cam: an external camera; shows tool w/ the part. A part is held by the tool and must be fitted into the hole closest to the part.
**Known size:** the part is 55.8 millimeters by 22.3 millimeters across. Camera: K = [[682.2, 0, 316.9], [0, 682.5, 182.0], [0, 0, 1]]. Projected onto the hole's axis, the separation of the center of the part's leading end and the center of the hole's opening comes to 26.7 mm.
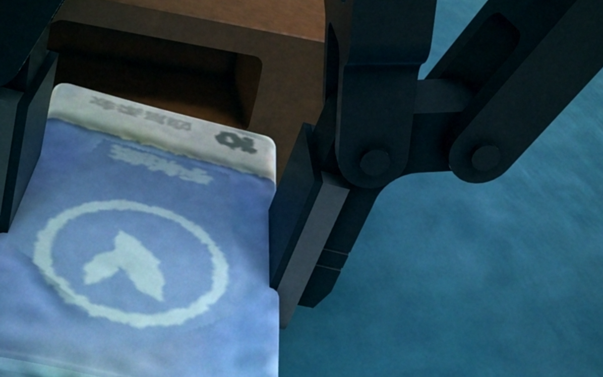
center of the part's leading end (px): (165, 141)
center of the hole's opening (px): (156, 80)
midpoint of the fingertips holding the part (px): (142, 255)
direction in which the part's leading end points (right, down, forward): [-0.05, -0.63, 0.77]
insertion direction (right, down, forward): [-0.25, -0.67, 0.70]
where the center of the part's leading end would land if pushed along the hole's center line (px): (156, 80)
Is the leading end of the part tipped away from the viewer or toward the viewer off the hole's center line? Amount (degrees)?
away, 4.2°
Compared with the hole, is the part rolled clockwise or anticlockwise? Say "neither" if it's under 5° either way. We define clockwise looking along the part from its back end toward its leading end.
neither
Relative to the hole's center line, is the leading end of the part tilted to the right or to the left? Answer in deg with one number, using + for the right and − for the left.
11.6
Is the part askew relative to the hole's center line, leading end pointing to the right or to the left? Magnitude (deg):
right, 11.6°
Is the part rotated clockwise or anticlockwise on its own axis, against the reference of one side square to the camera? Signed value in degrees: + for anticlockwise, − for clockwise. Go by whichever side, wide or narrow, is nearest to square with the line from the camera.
-3.6
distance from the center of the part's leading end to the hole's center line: 0.0002 m
